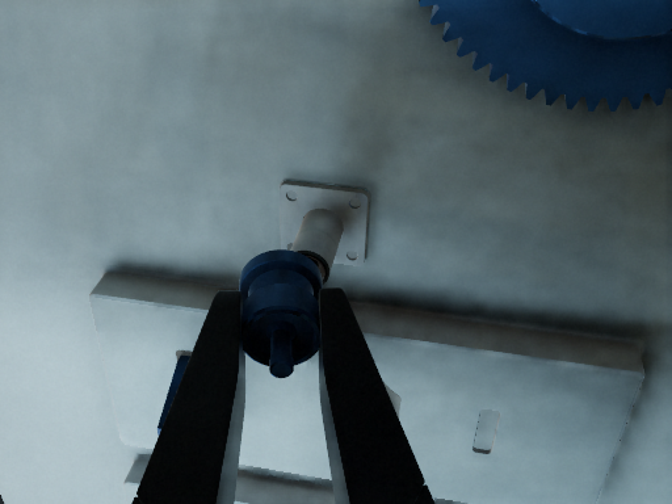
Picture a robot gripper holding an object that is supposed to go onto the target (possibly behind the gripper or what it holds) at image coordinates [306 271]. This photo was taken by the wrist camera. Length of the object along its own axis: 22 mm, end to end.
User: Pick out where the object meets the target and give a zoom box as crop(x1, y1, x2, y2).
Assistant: crop(170, 200, 360, 390)
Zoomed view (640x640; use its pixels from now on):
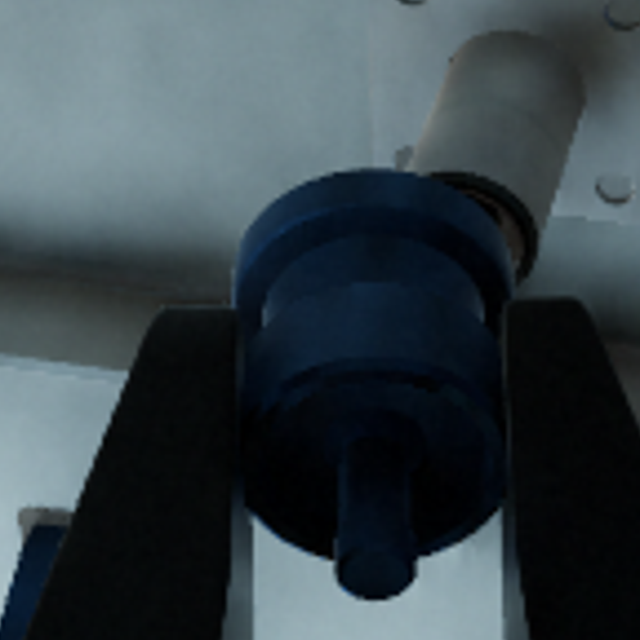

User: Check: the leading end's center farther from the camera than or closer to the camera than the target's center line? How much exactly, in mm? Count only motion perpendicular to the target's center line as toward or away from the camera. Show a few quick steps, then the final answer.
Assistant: Leading end at [373, 275], target at [460, 240]
Gap along the axis ≈ 3.7 mm
Pushed straight on, it lands at [390, 234]
Its miss has a component of 19.7 px farther from the camera
Scale that way ≈ 14.34 px/mm
Offset = 19.7 / 14.34 = 1.4 mm
So: 1.4 mm farther

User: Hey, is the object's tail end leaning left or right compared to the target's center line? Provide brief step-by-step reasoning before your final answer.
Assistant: Leading end at [373, 275]
20 mm back along its center line: [375, 540]
If it were straight, that would be at [269, 533]
The difference has a component of 101.4 px right
At about 21.62 px/mm, that's 101.4 / 21.62 = 4.7 mm
Its tail end leans asin(4.7 / 20) = 14° that way, so its leading end points left
So: Right
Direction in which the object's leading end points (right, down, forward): [-0.07, -0.58, 0.81]
